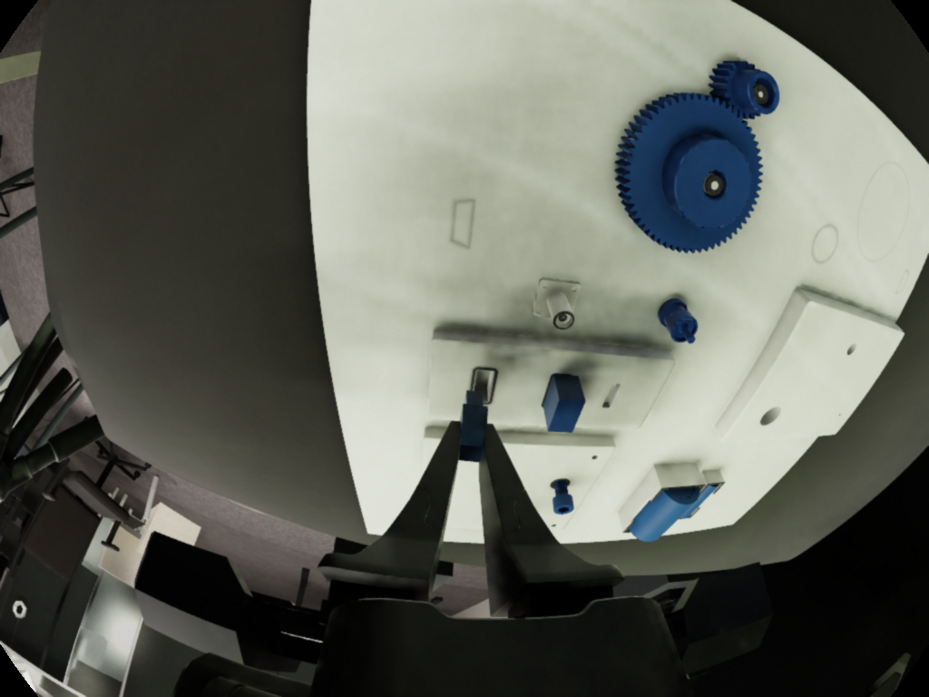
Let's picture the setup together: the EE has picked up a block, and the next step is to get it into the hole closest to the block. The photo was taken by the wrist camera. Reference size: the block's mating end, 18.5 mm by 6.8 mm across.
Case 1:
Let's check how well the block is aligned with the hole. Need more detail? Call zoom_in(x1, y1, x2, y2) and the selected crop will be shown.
zoom_in(400, 330, 540, 470)
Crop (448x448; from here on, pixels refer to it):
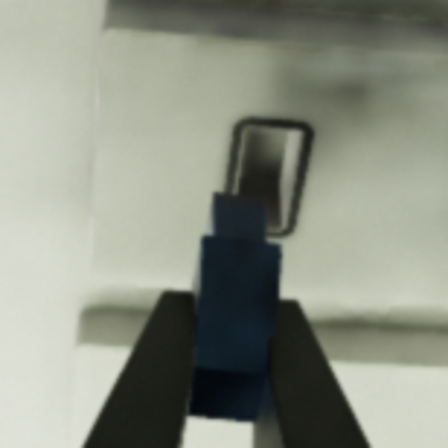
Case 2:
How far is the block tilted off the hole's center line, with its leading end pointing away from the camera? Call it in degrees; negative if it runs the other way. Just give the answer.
1.6
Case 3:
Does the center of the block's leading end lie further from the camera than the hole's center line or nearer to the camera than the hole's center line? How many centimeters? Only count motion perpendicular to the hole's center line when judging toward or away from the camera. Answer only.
0.23 cm nearer
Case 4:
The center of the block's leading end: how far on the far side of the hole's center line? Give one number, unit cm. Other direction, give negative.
-0.23
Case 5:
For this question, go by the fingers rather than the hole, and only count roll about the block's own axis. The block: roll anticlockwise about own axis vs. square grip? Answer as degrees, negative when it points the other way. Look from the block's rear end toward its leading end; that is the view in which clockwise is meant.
-3.0
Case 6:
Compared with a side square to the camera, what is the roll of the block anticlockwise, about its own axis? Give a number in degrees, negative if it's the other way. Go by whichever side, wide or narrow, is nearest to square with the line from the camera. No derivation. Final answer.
-8.9
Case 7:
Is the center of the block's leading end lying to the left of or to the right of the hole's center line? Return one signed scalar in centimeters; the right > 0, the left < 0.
-0.52
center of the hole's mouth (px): (265,180)
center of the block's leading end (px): (228,244)
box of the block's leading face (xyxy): [193, 191, 265, 293]
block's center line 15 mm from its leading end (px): (228,328)
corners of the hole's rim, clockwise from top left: (247,127), (301,131), (282,229), (231,226)
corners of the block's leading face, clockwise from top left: (213,191), (265,197), (242,293), (193,288)
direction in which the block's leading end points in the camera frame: [0.01, -0.59, 0.81]
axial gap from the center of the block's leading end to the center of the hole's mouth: 1.47 cm
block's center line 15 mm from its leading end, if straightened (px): (227,331)
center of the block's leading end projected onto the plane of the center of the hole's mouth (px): (228,169)
